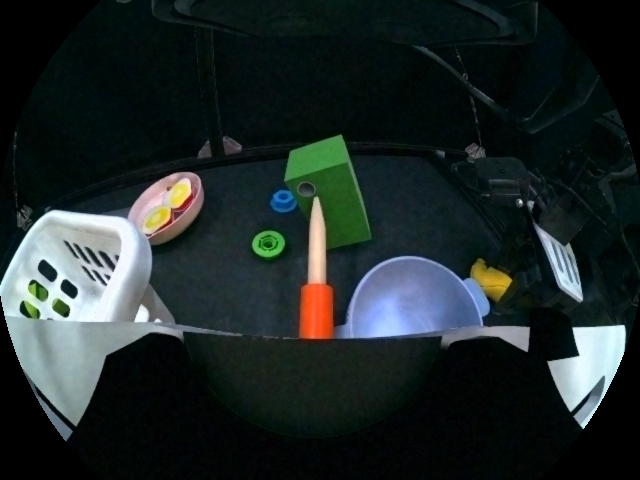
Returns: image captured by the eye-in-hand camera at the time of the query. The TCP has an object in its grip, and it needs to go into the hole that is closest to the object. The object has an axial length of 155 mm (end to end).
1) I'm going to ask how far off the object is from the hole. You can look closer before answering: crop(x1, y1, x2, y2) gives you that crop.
crop(270, 150, 370, 250)
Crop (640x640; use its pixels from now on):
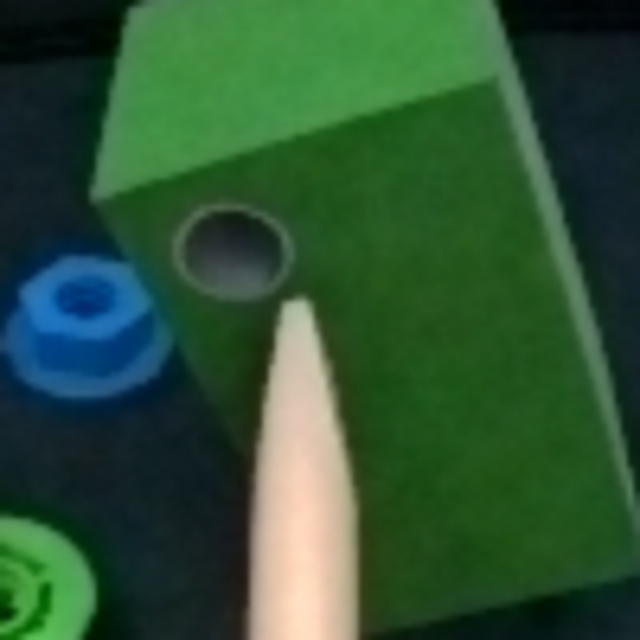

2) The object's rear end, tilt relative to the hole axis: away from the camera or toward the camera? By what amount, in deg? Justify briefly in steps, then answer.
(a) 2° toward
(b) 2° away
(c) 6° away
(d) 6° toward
If it were straight, the object would be seen about 41° from end-on
It's seen about 47° from end-on
Its rear end leans 47 - 41 = 6° away from the camera, so its leading end points toward the camera
Answer: c

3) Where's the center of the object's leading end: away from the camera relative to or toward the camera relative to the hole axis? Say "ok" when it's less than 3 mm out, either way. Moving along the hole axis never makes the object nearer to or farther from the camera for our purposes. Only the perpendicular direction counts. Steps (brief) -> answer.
Leading end at [307, 331], hole at [233, 253]
Gap along the axis ≈ 6.8 mm
Pushed straight in, it lands at [307, 298]
Its miss has a component of 42.7 px away from the camera
Scale that way ≈ 5.88 px/mm
Offset = 42.7 / 5.88 = 7.3 mm
Answer: away

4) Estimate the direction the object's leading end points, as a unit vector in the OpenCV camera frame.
[0.01, -0.83, 0.55]

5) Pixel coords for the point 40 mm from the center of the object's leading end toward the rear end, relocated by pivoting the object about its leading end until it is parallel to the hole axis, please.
[308, 571]

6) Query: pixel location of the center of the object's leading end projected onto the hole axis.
[231, 286]
